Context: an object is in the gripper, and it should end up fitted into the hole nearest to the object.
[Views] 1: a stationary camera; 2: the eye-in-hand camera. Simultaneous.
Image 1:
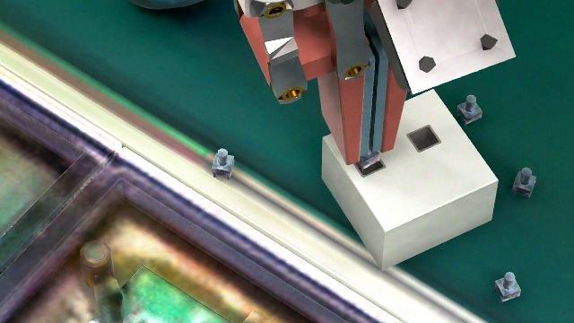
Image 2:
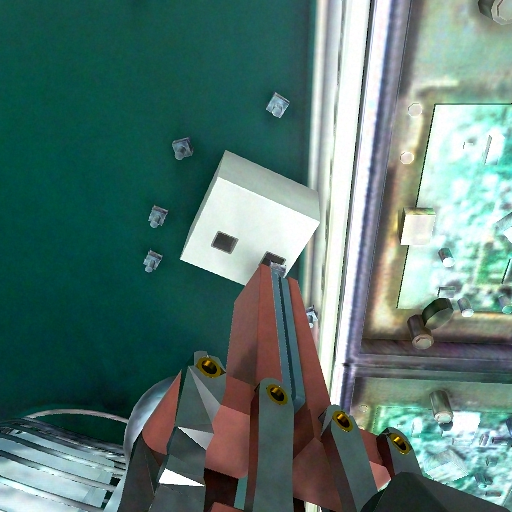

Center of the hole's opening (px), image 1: [368, 163]
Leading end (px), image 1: [366, 161]
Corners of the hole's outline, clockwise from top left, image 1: [352, 159], [373, 150], [383, 166], [363, 175]
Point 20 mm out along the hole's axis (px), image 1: [370, 126]
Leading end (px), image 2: [275, 267]
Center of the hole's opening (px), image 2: [272, 262]
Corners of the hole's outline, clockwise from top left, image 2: [267, 252], [284, 259], [276, 272], [259, 265]
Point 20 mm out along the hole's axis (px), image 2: [269, 295]
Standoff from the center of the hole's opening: 3.3 mm
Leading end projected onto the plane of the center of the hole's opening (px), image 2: [276, 262]
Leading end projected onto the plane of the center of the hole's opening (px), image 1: [366, 166]
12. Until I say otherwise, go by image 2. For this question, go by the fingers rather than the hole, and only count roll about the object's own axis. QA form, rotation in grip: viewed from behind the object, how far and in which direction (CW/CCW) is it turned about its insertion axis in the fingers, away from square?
11° CCW
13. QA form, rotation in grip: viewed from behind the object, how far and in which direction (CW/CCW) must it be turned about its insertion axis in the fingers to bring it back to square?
11° CW
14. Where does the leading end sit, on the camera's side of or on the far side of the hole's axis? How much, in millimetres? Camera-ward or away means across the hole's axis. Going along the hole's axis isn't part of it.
Camera's side, 0.3 mm
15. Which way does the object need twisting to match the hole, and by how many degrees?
Clockwise, 5°
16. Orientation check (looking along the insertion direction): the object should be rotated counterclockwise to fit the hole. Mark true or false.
False
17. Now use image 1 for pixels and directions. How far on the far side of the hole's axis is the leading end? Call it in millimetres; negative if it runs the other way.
-1.5
